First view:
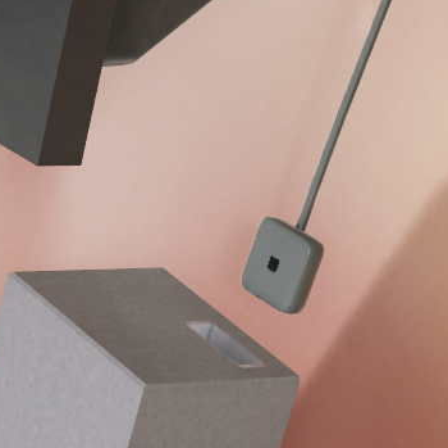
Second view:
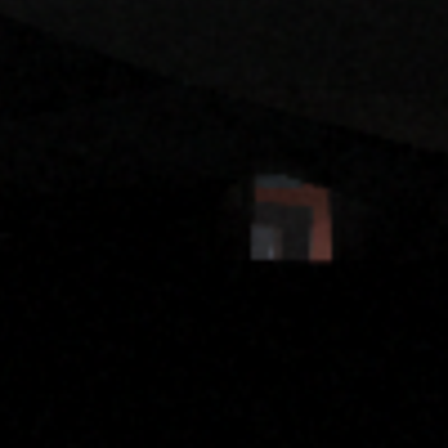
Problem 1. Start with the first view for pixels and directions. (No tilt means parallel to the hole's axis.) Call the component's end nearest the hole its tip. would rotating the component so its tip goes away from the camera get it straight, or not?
yes
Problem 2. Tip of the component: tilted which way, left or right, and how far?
4.5° to the left
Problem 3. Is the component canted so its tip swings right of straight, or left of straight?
Left
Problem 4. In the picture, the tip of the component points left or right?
left
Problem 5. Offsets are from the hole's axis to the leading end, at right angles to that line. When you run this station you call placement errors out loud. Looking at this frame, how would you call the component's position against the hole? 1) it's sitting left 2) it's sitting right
2
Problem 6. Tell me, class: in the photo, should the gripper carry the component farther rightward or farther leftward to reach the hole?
It should carry it farther leftward.
